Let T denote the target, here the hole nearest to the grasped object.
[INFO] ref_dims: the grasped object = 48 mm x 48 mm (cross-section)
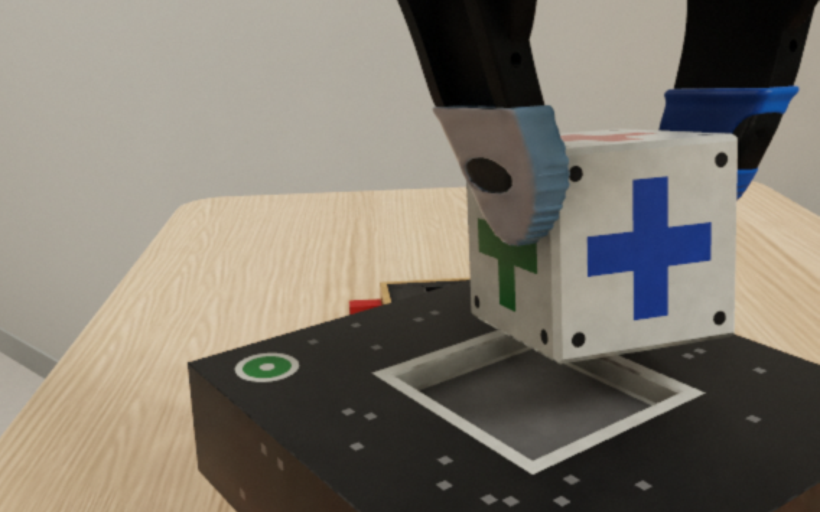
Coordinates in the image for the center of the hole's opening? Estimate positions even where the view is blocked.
[532, 382]
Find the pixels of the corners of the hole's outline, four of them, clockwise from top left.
[393, 374], [532, 325], [680, 391], [532, 459]
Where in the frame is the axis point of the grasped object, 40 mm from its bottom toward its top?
[592, 170]
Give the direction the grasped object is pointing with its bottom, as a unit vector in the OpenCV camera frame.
[0.06, 0.98, 0.17]
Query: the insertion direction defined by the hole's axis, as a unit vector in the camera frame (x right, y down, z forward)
[0.03, 0.95, 0.31]
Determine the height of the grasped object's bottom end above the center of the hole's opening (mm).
12 mm
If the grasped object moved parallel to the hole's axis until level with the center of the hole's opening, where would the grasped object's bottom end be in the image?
[591, 367]
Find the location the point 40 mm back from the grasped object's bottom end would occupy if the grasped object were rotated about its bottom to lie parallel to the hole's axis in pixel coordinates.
[603, 173]
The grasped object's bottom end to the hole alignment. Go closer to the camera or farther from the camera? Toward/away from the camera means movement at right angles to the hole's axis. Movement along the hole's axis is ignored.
closer
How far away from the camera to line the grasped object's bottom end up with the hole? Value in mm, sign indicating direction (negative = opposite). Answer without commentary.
-11
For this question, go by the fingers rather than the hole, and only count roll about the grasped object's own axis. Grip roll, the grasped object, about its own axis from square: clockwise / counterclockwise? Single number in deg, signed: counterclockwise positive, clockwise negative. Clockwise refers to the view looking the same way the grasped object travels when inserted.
-8.9
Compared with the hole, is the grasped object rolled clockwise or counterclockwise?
clockwise
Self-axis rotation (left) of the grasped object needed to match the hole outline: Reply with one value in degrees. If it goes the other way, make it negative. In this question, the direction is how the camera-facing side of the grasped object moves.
-17.4
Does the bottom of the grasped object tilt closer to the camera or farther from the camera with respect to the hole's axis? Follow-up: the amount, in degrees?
closer, 7.7°
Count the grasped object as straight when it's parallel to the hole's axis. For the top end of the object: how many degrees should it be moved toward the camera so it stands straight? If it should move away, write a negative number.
+7.7°
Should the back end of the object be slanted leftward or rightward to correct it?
It should be slanted rightward.
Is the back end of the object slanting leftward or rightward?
It slants leftward.
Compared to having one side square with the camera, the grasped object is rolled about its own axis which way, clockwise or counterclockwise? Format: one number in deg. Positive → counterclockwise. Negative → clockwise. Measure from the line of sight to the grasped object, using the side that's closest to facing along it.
31.1
